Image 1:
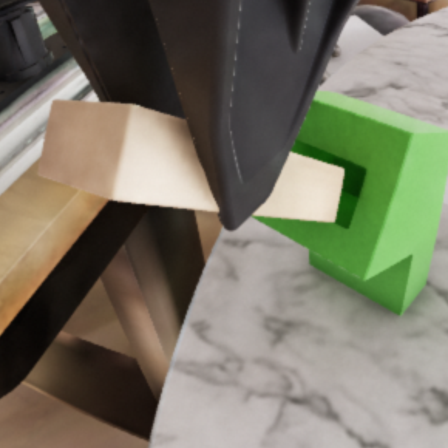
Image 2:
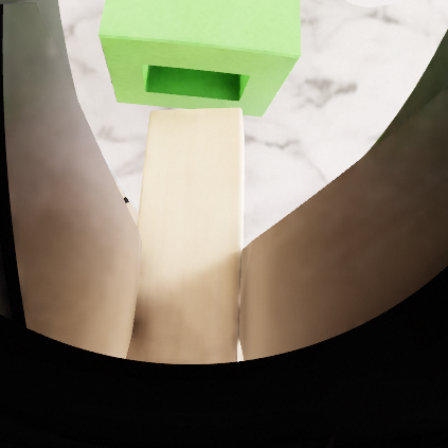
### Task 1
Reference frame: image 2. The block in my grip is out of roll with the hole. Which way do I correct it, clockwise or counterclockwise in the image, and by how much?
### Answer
Clockwise, by 13°.
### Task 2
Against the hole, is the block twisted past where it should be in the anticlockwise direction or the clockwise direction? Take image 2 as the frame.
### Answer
anticlockwise
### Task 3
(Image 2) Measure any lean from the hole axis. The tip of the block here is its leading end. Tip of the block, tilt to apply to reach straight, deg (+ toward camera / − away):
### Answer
13°
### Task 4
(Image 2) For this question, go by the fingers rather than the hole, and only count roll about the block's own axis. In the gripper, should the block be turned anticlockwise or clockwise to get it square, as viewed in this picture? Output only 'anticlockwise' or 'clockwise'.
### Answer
clockwise
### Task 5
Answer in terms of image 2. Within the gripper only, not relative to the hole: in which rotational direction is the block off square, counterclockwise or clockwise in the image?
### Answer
Counterclockwise
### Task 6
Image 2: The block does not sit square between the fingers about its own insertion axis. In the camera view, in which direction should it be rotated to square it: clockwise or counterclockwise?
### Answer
Clockwise
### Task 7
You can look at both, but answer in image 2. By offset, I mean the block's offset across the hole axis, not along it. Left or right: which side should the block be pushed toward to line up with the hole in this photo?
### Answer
left
